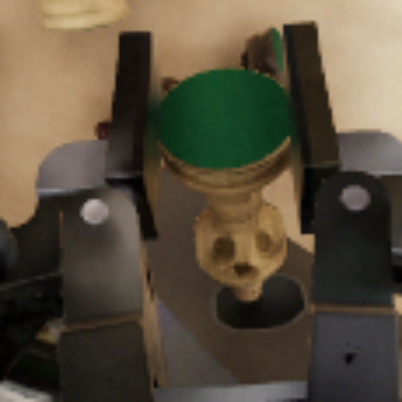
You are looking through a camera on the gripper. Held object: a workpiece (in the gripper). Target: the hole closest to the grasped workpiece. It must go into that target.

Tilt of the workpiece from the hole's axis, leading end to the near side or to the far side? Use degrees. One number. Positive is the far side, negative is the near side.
21
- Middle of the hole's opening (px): (259, 301)
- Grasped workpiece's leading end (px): (247, 293)
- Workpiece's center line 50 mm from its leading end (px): (229, 173)
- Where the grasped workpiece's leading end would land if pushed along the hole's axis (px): (249, 302)
